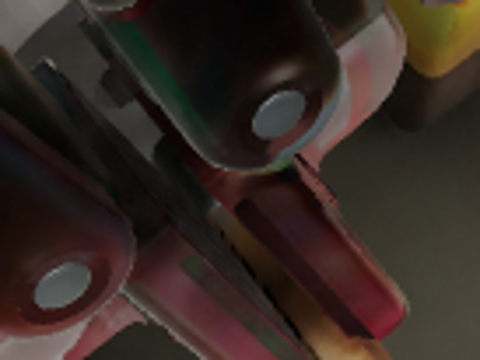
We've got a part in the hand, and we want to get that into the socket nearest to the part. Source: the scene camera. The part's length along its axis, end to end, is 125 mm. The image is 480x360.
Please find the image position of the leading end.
(178, 148)
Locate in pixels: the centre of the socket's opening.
(128, 80)
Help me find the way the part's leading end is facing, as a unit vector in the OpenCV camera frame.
[-0.56, -0.59, 0.58]
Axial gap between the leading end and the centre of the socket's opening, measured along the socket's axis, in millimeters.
5 mm
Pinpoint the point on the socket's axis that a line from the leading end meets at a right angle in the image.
(153, 112)
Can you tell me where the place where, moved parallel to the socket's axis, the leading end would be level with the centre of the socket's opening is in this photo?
(154, 117)
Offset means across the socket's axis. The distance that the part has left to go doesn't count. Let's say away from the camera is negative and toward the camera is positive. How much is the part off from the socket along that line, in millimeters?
-9 mm
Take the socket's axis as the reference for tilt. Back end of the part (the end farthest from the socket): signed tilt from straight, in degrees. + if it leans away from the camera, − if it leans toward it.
-15.7°
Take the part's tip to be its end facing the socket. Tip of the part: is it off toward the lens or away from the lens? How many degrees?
Away from the lens, 15.7°
